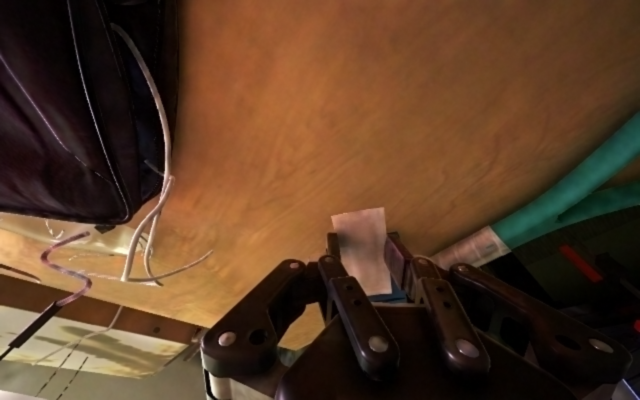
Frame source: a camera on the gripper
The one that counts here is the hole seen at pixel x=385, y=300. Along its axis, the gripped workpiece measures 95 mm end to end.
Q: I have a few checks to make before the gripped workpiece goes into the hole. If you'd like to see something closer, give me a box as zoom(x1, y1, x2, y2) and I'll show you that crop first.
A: zoom(280, 210, 420, 350)
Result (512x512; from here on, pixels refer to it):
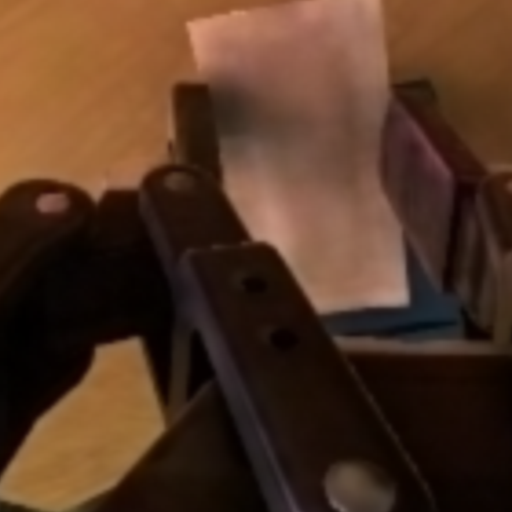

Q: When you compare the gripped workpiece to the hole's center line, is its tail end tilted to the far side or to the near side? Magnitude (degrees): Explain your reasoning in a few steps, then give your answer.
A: If it were straight, the gripped workpiece would be seen about 27° from end-on
It's seen about 33° from end-on
Its tail end leans 33 - 27 = 6° to the far side, so its leading end points to the near side
=> far side, 6°

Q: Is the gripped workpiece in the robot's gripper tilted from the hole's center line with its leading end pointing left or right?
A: left

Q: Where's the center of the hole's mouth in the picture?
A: [387, 332]

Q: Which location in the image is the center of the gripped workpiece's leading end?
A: [334, 312]

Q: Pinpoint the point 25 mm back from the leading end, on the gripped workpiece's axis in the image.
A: [323, 247]

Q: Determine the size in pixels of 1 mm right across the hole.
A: 4.0

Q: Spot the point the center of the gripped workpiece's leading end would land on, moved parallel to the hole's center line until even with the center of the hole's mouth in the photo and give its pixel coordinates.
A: [342, 338]

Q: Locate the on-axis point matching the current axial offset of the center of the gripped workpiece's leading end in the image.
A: [381, 305]

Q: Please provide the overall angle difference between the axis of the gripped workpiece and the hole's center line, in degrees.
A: 7°
